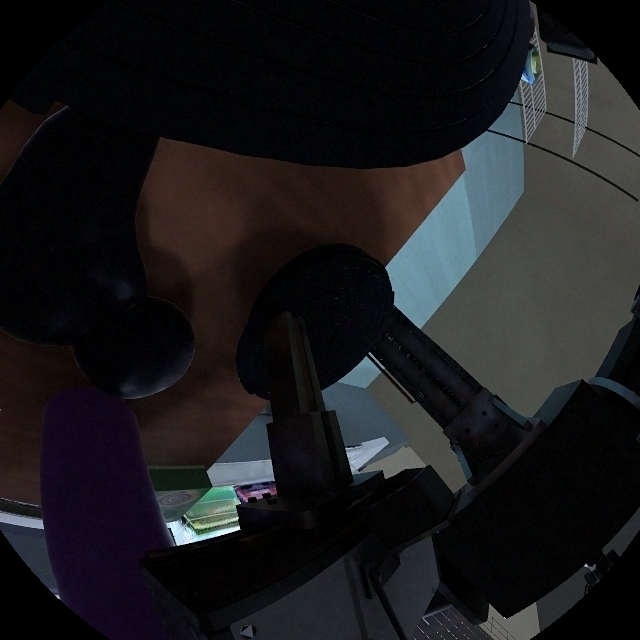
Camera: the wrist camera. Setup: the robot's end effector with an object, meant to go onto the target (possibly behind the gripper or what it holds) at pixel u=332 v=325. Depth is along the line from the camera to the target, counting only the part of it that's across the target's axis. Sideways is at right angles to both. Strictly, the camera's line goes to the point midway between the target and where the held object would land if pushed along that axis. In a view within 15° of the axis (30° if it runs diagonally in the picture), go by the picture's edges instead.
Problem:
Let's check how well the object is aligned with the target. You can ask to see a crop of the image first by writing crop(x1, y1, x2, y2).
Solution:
crop(80, 90, 460, 470)
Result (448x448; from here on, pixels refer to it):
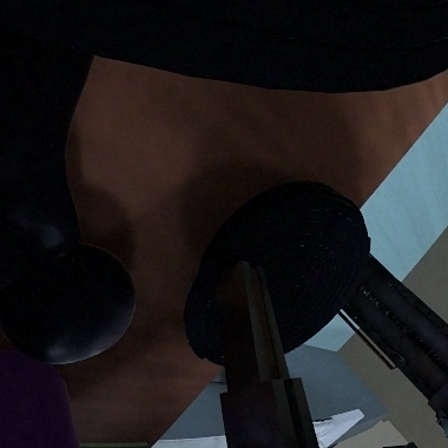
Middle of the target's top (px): (298, 277)
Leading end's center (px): (286, 292)
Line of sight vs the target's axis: 55.1°
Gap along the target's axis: 18.0 mm
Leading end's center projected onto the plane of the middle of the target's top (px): (269, 273)

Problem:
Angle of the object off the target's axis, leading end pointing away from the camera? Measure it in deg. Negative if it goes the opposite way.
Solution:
-0.8

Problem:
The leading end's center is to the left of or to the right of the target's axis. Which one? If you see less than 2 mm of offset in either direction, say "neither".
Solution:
Left

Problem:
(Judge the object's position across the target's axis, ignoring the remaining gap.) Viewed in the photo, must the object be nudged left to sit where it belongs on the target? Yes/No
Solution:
No

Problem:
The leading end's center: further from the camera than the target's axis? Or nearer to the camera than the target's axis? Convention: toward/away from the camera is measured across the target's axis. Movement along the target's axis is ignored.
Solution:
Nearer

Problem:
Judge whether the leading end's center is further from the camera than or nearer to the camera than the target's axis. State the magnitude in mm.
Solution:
Nearer, 22.5 mm
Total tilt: 0.8°
